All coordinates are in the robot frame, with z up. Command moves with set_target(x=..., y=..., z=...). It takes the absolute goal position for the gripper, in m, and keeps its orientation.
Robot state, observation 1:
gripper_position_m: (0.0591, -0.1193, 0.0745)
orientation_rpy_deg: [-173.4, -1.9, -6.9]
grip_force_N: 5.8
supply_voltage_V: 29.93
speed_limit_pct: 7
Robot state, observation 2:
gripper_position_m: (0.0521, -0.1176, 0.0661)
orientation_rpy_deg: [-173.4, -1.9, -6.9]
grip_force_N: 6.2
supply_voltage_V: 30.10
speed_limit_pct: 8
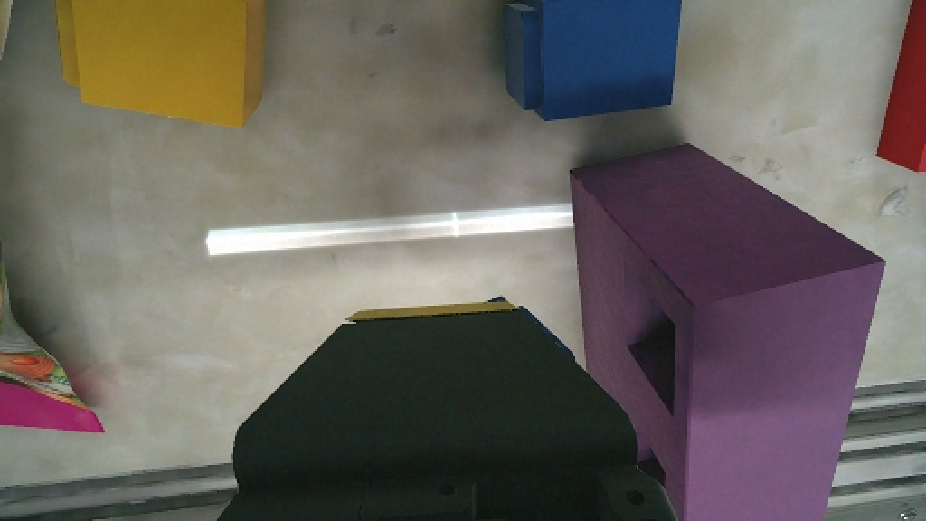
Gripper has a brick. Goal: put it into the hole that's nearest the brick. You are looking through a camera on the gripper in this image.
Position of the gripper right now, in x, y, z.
(0.0521, -0.1176, 0.0661)
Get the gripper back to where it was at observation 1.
set_target(x=0.0591, y=-0.1193, z=0.0745)
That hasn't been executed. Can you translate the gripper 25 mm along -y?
set_target(x=0.0521, y=-0.1426, z=0.0661)
